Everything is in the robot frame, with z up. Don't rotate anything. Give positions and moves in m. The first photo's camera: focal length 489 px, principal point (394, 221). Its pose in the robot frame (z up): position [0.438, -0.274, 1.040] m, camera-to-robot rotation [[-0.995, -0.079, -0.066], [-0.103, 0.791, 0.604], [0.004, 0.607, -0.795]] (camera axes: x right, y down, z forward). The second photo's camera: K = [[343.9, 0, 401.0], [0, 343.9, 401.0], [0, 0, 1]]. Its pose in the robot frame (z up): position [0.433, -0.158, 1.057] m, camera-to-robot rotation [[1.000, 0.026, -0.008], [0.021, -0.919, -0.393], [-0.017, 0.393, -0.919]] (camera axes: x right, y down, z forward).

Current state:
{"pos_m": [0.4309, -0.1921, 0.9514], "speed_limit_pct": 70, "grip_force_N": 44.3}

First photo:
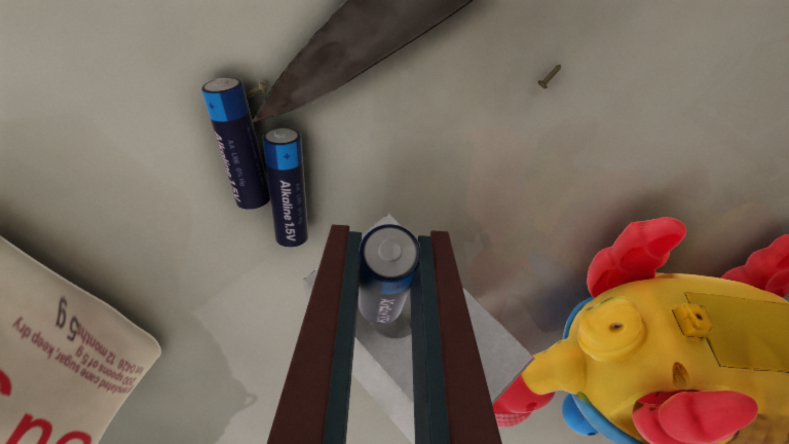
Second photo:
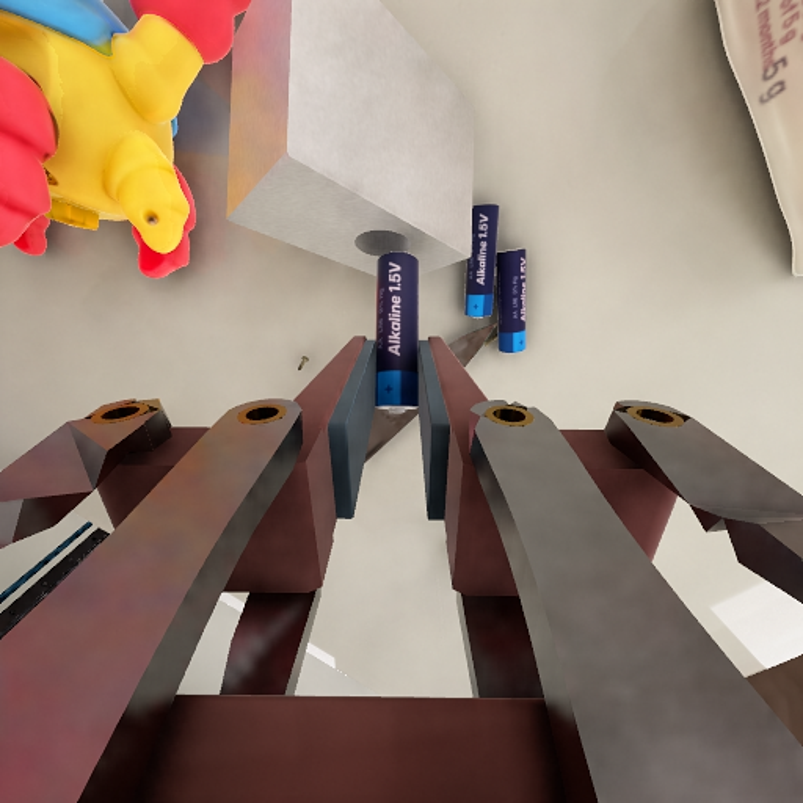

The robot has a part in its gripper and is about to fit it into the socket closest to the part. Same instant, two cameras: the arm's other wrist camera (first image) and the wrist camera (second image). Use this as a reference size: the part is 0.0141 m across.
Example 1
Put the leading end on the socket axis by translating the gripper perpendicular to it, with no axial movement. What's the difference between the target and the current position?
[-0.0052, 0.0001, 0.0002]
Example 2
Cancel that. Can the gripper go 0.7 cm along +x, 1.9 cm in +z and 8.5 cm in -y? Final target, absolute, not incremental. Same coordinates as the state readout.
[0.4379, -0.2771, 0.9704]
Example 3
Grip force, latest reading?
44.3 N
